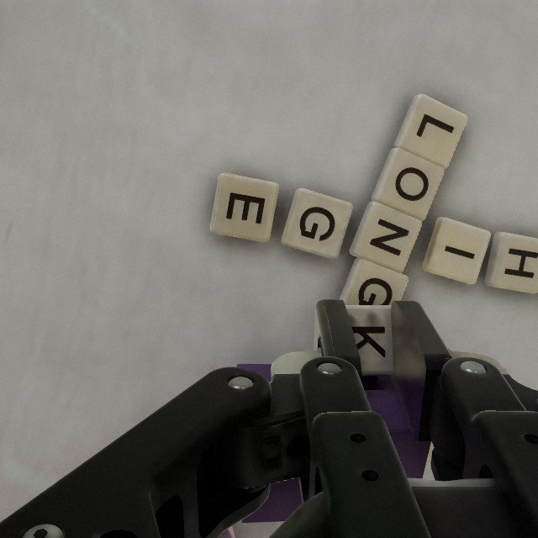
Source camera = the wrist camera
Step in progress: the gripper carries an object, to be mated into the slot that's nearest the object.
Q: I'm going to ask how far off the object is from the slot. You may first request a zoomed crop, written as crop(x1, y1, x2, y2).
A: crop(260, 230, 460, 430)
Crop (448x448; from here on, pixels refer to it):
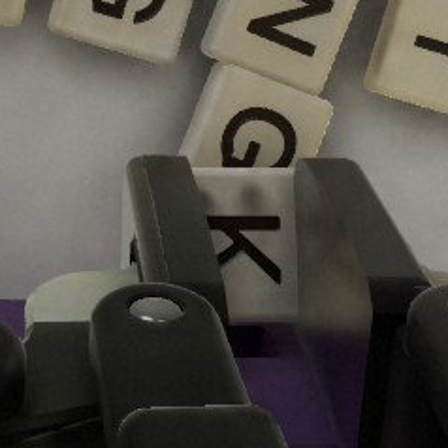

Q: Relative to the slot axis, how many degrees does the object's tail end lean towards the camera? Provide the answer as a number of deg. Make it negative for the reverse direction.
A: -26

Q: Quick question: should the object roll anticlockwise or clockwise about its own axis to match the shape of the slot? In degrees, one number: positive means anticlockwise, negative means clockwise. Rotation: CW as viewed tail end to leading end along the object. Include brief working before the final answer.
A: Across its leading end, its midline runs from (156, 321) to (310, 322)
Matched to the slot, that would run from (159, 322) to (305, 322)
So it's rolled about 13° clockwise
So: 13

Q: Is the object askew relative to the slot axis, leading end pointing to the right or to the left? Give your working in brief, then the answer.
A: Leading end at (233, 322)
10 mm back along its center line: (231, 241)
If it were straight, that would be at (246, 250)
The difference has a component of 16.2 px to the left
At about 8.17 px/mm, that's 16.2 / 8.17 = 2.0 mm
Its tail end leans asin(2.0 / 10) = 12° that way, so its leading end points to the right
So: Right
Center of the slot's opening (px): (191, 340)
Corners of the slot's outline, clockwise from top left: (99, 324), (264, 326), (285, 357), (114, 356)
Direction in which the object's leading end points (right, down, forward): [0.00, 0.99, -0.15]
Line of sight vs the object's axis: 89°
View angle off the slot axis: 61°
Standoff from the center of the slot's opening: 3.5 mm
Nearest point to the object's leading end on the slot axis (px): (196, 316)
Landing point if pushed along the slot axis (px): (228, 346)
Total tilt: 29°
